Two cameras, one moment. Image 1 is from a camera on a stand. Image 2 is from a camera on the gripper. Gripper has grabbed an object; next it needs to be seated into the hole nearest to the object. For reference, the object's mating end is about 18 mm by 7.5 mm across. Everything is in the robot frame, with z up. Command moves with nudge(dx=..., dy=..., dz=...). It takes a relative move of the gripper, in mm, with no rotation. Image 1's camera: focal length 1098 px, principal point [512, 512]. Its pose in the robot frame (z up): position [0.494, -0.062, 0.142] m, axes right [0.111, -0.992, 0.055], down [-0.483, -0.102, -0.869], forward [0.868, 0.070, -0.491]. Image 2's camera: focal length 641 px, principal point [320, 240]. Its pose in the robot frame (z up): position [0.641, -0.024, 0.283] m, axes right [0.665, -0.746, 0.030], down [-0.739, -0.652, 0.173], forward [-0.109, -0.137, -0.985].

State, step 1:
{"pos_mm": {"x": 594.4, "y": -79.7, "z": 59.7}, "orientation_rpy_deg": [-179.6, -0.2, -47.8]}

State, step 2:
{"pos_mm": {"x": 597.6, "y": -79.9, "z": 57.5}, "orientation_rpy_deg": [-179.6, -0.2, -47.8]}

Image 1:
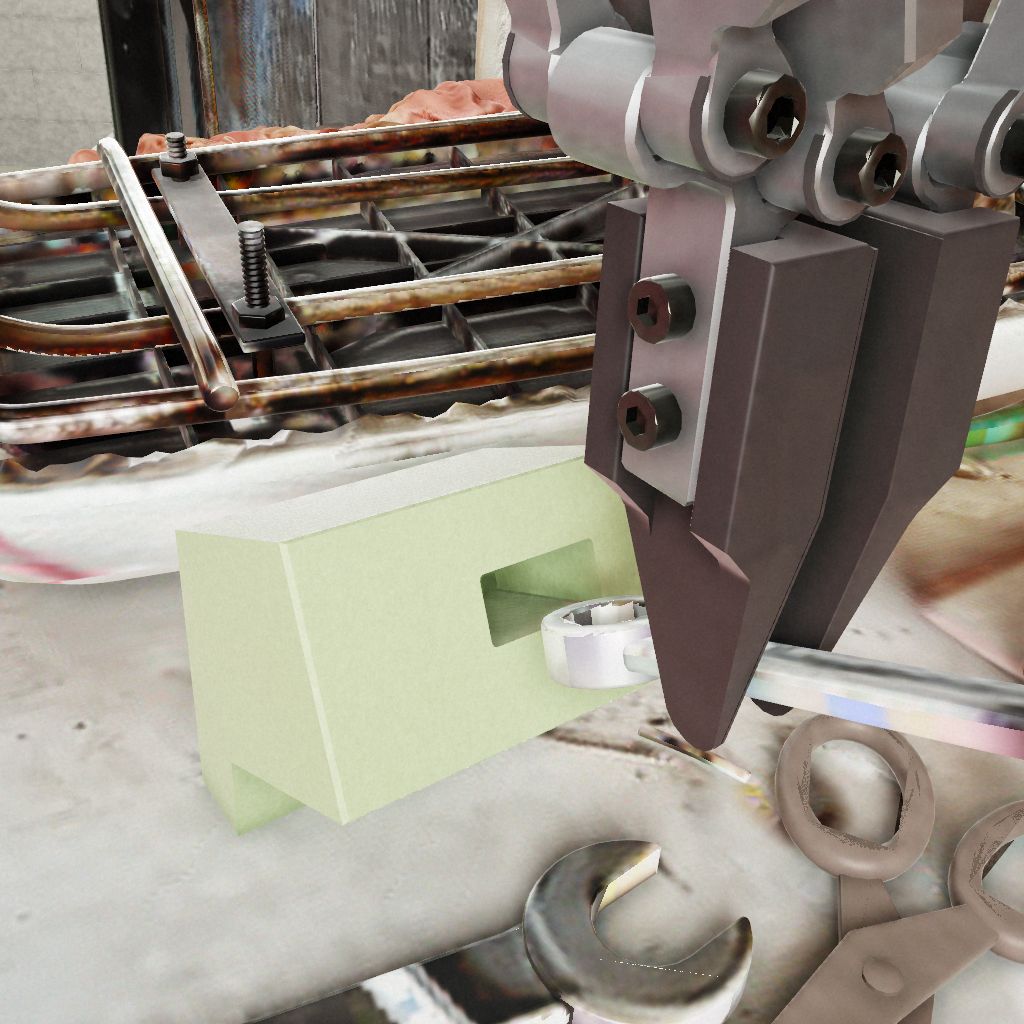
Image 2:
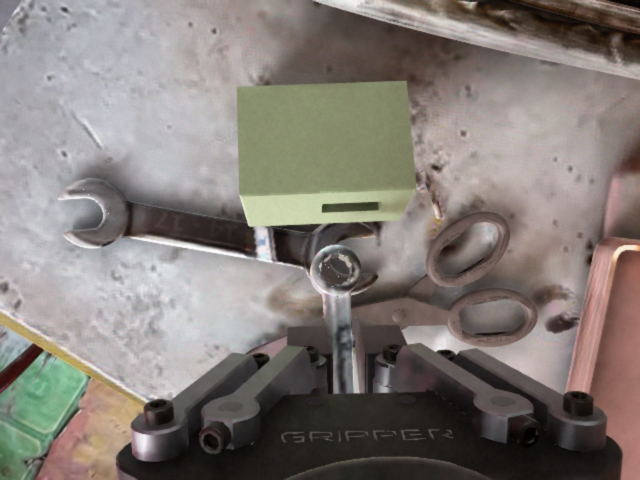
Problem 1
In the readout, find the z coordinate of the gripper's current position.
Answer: 57.5 mm

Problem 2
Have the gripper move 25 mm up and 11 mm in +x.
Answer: nudge(dx=11.0, dy=0.0, dz=25.0)

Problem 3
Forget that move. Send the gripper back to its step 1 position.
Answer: nudge(dx=-3.2, dy=0.2, dz=2.2)
